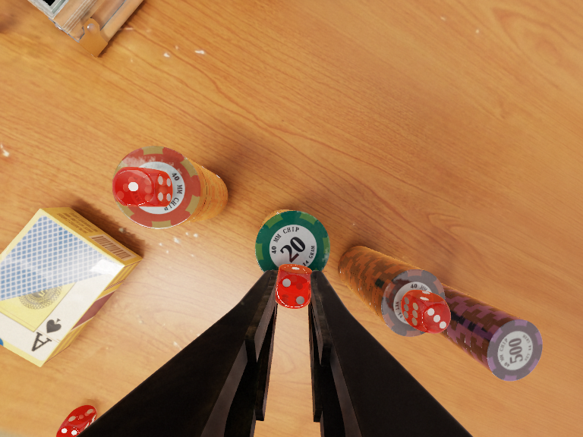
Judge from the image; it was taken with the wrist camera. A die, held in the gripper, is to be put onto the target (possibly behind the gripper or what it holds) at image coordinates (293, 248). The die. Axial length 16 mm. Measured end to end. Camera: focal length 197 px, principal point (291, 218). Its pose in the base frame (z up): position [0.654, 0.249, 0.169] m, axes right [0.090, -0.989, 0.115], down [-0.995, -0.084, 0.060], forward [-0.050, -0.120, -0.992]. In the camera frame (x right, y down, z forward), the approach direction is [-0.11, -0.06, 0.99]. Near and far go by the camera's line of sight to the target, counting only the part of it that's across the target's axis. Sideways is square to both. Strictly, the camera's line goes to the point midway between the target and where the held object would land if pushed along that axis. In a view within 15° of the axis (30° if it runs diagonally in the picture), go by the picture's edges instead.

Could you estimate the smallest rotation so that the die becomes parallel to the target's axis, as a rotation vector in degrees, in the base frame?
[8, 0, 0]
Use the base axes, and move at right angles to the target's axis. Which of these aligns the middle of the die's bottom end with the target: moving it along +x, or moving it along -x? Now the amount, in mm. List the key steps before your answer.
Move right ≈ 6.2 mm, along [0.47, -0.88, 0.00]
Move to the far side ≈ -14.0 mm, along [-0.88, -0.47, 0.00]
x: 6.2 × 0.47 + -14.0 × -0.88 = 15.2 mm
So: +x, 15.2 mm
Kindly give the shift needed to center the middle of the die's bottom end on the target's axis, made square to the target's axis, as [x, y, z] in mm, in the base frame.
[15.2, 1.2, 0.0]
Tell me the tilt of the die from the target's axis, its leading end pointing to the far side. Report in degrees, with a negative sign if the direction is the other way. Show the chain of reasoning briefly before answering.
Leading end at (293, 278)
10 mm back along its center line: (293, 286)
If it were straight, that would be at (296, 286)
The difference has a component of 1.4 px to the near side
At about 2.07 px/mm, that's 1.4 / 2.07 = 0.7 mm
Its back end leans asin(0.7 / 10) = 4° that way, so its leading end points to the far side
So: 4
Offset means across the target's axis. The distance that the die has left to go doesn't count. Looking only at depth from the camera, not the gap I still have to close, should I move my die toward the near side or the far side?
Toward the near side.
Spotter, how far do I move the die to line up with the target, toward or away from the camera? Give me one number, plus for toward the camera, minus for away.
+14.0 mm
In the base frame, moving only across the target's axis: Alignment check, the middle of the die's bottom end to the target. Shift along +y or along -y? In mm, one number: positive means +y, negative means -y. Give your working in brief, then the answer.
Move right ≈ 6.2 mm, along [0.47, -0.88, 0.00]
Move to the far side ≈ -14.0 mm, along [-0.88, -0.47, 0.00]
y: 6.2 × -0.88 + -14.0 × -0.47 = 1.1 mm
So: 1.1
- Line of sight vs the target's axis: 14°
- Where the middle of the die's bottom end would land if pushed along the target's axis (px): (293, 277)
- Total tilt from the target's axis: 8°
